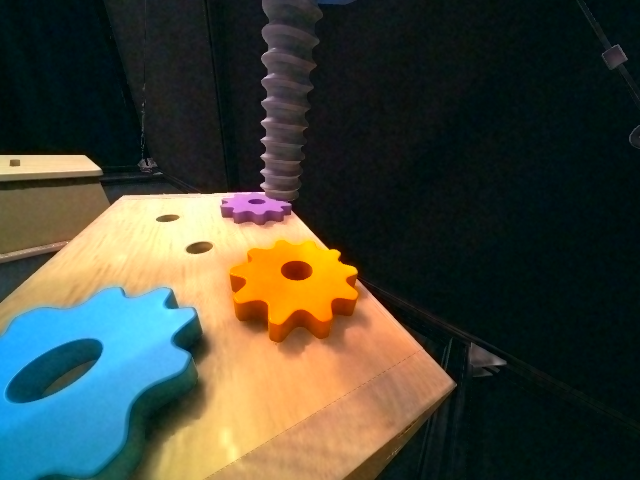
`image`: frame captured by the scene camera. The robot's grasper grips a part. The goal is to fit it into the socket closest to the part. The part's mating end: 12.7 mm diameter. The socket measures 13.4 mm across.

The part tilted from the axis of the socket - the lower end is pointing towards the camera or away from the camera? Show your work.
If it were straight, the part would be seen about 74° from end-on
It's seen about 69° from end-on
Its back end leans 74 - 69 = 5° towards the camera, so its lower end points away from the camera
Answer: Away

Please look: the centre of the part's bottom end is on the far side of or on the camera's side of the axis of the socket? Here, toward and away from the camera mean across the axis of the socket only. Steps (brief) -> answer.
Lower end at (282, 195), socket at (297, 269)
Gap along the axis ≈ 33.3 mm
Pushed straight in, it lands at (281, 277)
Its miss has a component of 7.8 px towards the camera
Scale that way ≈ 1.55 px/mm
Offset = 7.8 / 1.55 = 5.0 mm
Answer: Camera's side

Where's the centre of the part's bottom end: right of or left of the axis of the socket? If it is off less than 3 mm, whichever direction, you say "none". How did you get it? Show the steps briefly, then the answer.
Lower end at (282, 195), socket at (297, 269)
Gap along the axis ≈ 33.3 mm
Pushed straight in, it lands at (281, 277)
Its miss has a component of 15.3 px left
Scale that way ≈ 2.45 px/mm
Offset = 15.3 / 2.45 = 6.2 mm
Answer: Left
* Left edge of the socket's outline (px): (280, 269)
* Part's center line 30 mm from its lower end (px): (291, 72)
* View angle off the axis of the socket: 52°
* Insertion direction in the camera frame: [-0.10, 0.87, 0.48]
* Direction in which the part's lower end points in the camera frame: [-0.17, 0.83, 0.53]
